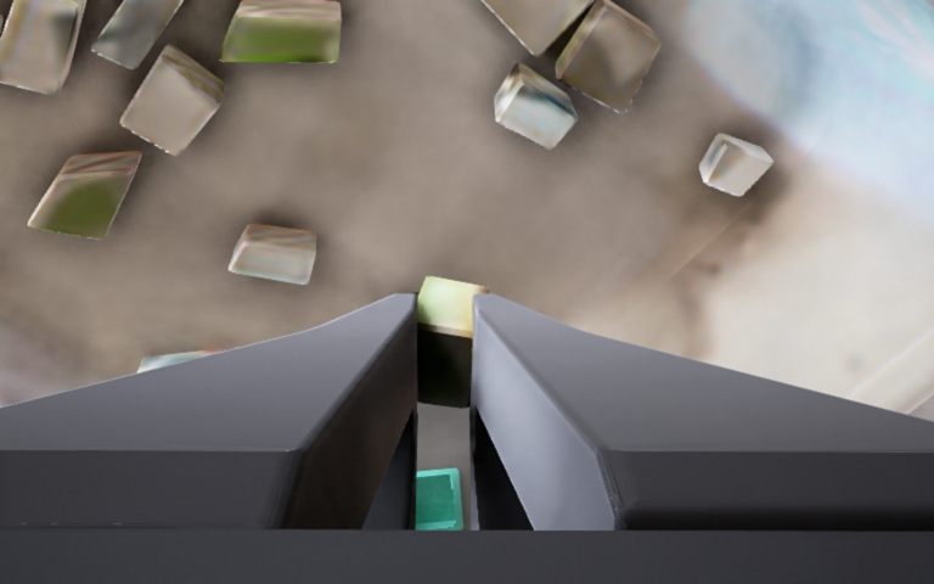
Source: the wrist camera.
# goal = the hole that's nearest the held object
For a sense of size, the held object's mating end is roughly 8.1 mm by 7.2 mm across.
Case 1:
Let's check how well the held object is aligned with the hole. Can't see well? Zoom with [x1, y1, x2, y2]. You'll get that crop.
[270, 134, 720, 584]
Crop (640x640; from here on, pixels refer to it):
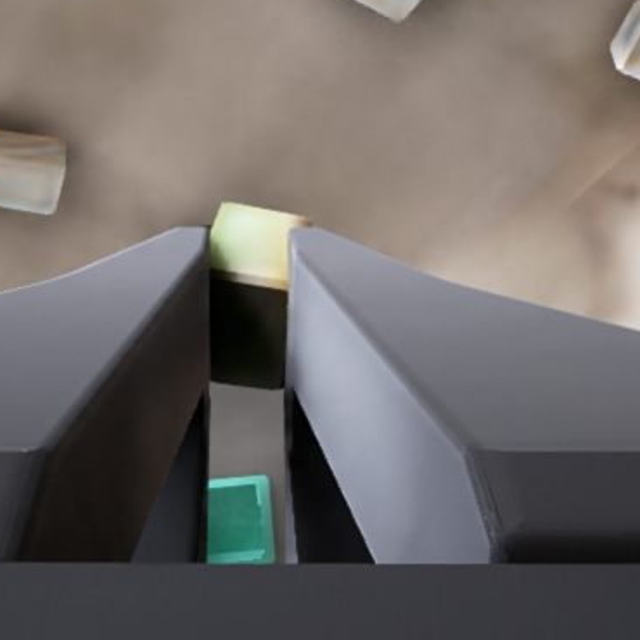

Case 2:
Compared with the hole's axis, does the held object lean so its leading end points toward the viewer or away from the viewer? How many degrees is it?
11 degrees away

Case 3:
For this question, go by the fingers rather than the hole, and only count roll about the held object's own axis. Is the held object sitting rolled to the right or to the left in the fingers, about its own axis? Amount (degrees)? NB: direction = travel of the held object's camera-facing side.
12 degrees left

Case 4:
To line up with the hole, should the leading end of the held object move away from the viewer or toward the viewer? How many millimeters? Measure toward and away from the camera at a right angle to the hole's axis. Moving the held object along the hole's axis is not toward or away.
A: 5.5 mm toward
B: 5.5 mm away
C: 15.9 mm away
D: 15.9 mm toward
A

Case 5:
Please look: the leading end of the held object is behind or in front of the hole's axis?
Behind

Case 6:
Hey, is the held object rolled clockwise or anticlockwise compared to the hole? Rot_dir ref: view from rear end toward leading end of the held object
Clockwise

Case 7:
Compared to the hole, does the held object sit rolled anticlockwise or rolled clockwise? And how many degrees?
15 degrees clockwise

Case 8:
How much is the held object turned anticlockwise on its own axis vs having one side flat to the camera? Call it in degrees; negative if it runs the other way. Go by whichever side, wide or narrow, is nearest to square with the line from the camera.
-11

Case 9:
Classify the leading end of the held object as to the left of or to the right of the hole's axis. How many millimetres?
5.2 mm right

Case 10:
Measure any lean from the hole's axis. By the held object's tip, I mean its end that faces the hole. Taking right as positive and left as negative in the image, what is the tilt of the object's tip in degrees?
-5°

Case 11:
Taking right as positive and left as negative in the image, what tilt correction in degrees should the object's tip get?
5°
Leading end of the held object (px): x=254, y=353
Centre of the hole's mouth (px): x=212, y=524
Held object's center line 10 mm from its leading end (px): x=255, y=265
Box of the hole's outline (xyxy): [164, 482, 264, 570]
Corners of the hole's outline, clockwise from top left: x=164, y=492, x=258, y=482, x=264, y=559, x=164, y=570
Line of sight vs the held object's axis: 41 degrees
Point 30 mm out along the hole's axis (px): x=166, y=217
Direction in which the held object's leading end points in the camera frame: [-0.02, 0.71, 0.70]
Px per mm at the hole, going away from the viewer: 8.8

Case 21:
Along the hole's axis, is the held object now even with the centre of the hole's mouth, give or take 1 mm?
No
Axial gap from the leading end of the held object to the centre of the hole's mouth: 12.5 mm
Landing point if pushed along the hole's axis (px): x=268, y=469
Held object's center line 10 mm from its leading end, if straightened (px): x=242, y=250
